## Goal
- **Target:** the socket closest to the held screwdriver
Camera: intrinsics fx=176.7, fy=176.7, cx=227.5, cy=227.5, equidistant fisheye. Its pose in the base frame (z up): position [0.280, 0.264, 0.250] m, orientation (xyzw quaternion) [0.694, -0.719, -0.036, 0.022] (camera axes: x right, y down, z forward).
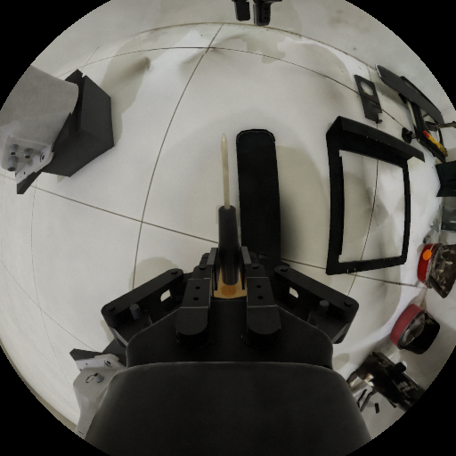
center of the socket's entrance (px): [228, 290]
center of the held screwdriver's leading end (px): [230, 280]
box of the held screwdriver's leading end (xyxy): [222, 274, 238, 286]
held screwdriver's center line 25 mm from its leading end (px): [229, 263]
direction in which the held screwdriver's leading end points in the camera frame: [0.04, 0.83, 0.55]
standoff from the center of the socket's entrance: 20.9 mm
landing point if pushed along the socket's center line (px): [231, 293]
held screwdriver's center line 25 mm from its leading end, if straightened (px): [229, 260]
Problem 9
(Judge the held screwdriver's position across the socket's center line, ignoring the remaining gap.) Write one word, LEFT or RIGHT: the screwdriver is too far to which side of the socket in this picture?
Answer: RIGHT
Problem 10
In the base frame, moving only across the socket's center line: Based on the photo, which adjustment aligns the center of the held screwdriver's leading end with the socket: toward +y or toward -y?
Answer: +y
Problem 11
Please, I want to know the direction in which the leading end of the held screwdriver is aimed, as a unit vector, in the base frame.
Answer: [-0.87, 0.00, -0.48]
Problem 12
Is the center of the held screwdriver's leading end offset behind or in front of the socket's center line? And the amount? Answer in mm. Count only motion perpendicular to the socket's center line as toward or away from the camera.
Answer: in front, 6.3 mm
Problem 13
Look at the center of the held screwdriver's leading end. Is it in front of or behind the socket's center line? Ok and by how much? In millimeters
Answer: in front, 6.3 mm
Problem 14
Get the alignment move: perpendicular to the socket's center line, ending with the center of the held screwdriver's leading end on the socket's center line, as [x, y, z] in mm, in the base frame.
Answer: [2.3, 2.6, -5.8]
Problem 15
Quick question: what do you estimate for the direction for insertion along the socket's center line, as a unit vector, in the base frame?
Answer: [-0.93, 0.00, -0.36]
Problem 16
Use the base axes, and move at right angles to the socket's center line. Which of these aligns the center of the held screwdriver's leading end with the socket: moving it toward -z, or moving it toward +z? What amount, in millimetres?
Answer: -z, 5.8 mm
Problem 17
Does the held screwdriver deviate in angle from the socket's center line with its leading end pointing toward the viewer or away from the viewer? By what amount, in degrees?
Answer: away, 8°
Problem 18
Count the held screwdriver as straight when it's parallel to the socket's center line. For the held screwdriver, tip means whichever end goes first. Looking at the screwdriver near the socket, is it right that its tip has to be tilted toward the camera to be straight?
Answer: Yes
